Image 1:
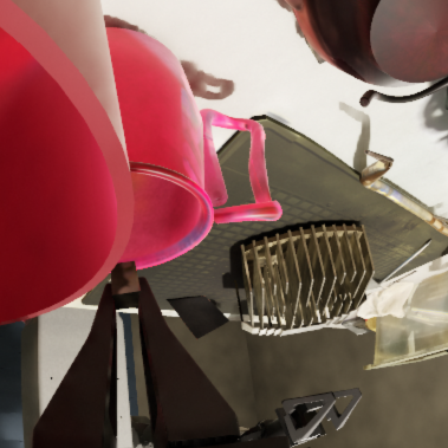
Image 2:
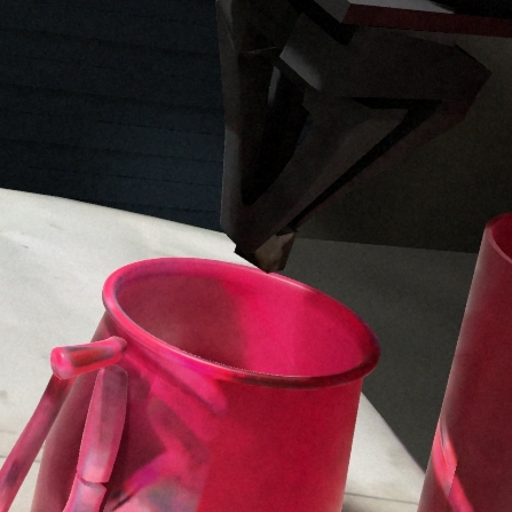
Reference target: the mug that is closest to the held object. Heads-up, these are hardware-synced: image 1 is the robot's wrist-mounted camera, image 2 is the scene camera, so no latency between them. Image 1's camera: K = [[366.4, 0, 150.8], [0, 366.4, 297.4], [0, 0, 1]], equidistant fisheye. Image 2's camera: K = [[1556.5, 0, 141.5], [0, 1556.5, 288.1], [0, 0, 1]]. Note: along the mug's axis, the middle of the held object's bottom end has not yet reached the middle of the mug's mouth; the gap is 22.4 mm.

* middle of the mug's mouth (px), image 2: (242, 315)
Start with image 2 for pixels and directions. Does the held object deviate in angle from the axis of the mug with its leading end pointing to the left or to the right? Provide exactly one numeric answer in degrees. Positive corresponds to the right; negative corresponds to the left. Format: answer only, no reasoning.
-3
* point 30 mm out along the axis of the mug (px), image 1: (113, 294)
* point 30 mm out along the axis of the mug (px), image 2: (264, 230)
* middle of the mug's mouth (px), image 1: (109, 231)
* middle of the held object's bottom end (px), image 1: (122, 271)
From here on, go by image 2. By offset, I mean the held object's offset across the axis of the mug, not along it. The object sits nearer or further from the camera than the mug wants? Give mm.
Nearer, 7.1 mm.
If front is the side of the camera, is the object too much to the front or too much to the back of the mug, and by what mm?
Too much to the front, 7.1 mm.
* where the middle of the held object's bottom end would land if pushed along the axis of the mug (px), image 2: (243, 324)
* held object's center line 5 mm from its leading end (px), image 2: (264, 246)
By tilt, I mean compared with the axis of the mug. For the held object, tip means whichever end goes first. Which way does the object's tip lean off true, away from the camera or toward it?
Away
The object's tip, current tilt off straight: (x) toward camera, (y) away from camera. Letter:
y
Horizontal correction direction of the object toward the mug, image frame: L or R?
L
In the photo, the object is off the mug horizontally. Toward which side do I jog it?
The left side
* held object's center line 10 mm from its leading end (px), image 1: (124, 293)
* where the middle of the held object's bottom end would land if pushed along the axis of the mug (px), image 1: (120, 224)
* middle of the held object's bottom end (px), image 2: (259, 260)
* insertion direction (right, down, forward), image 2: [-0.21, 0.91, 0.35]
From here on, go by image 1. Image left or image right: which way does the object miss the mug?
Image right
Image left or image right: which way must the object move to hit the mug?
Image left
